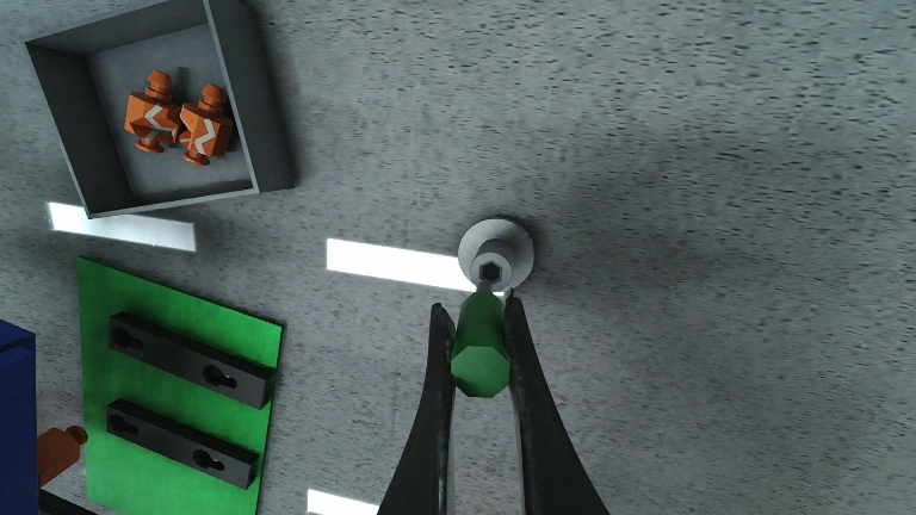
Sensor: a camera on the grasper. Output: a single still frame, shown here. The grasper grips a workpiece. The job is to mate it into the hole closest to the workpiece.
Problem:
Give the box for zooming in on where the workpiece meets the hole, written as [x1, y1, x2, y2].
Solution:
[430, 210, 550, 330]
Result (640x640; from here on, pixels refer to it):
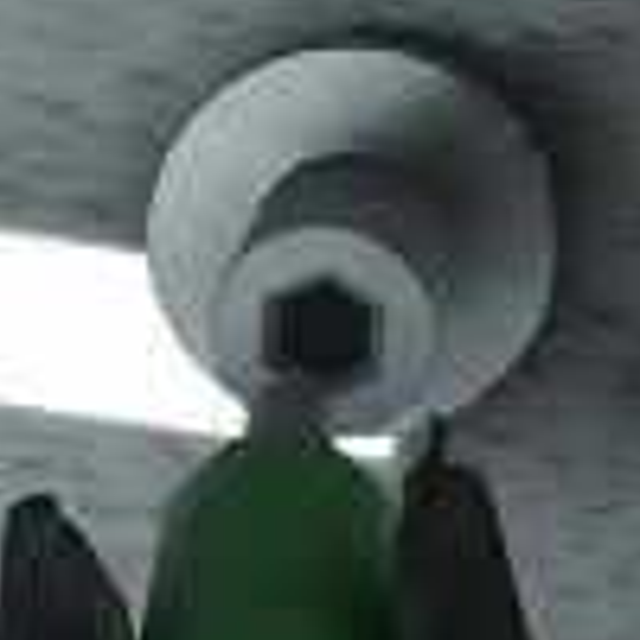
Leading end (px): [288, 391]
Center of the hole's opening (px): [322, 335]
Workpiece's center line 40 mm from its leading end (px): [279, 593]
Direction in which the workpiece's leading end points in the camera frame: [0.08, -0.27, 0.96]
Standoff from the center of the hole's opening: 22.5 mm
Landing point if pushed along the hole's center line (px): [311, 317]

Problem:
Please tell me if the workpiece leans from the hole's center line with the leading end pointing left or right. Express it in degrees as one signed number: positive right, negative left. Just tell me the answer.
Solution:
-4.9

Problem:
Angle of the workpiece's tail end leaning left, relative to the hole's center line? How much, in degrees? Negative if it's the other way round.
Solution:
-4.9

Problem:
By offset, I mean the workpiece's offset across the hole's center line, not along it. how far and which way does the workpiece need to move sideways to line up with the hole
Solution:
1.5 mm right

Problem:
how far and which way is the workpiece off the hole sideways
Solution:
1.5 mm left

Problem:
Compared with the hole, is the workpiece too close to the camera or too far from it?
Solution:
Too close

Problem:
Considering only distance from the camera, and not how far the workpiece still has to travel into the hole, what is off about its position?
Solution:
It is too close to the camera
